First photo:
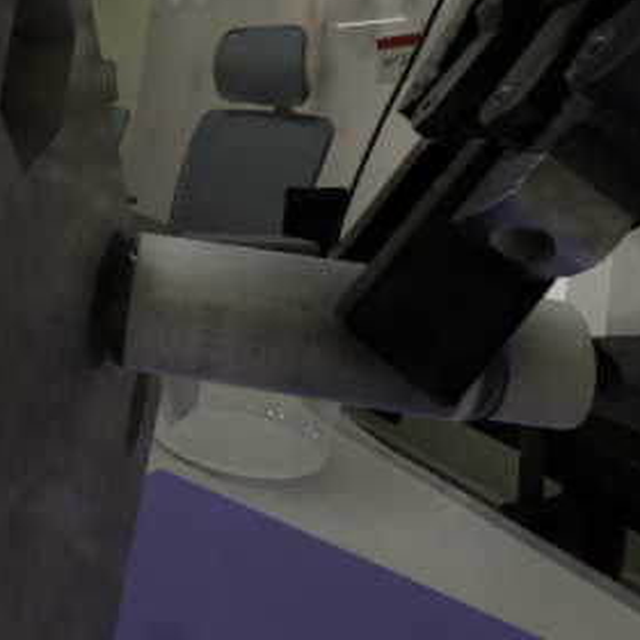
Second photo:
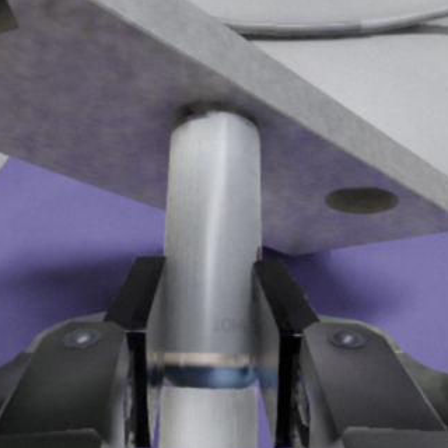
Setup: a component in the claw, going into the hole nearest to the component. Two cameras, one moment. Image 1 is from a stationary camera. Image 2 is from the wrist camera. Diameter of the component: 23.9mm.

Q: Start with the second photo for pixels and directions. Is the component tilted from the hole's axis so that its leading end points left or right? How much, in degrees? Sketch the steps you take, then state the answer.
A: Leading end at (215, 132)
50 mm back along its center line: (210, 320)
If it were straight, that would be at (186, 318)
The difference has a component of 24.1 px right
At about 4.26 px/mm, that's 24.1 / 4.26 = 5.7 mm
Its rear end leans asin(5.7 / 50) = 7° that way, so its leading end points left
So: left, 7°
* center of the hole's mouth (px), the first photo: (108, 298)
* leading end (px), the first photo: (118, 296)
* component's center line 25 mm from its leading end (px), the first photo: (256, 317)
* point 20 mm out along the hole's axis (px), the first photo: (217, 318)
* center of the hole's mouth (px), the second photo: (215, 127)
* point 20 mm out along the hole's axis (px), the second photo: (205, 194)
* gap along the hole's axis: 1.8 mm
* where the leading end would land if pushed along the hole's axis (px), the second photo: (216, 126)
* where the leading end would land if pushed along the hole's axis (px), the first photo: (108, 294)

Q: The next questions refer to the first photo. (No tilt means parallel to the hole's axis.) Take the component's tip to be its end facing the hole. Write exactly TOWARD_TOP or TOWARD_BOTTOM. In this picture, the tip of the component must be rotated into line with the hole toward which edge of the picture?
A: TOWARD_TOP

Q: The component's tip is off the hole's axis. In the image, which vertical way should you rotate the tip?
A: Up
